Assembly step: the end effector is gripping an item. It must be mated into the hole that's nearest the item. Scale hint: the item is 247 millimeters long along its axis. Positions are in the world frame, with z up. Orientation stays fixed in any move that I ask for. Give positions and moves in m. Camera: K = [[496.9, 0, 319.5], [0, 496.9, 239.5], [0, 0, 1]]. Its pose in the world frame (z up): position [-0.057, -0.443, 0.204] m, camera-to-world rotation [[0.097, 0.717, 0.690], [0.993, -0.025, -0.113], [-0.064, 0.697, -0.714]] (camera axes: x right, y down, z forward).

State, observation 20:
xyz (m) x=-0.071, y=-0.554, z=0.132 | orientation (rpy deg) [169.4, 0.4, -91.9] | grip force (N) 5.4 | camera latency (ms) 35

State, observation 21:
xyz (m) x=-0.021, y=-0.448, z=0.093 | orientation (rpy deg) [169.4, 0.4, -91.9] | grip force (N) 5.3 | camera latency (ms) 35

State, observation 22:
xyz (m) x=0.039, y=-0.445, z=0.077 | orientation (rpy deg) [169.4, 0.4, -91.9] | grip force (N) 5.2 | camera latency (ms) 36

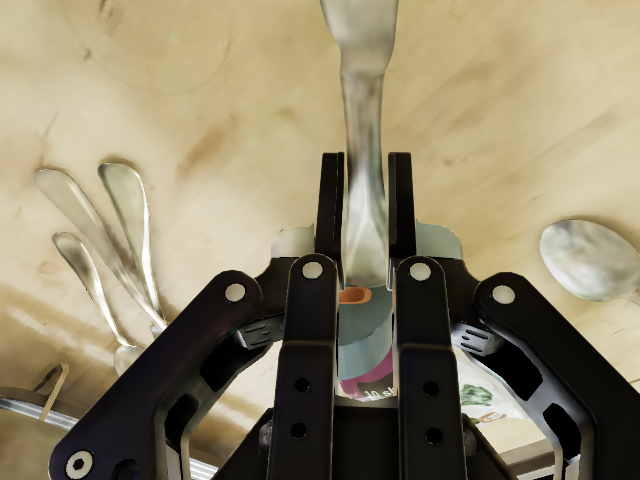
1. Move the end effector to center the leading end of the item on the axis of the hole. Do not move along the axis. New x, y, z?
x=0.039, y=-0.462, z=0.076
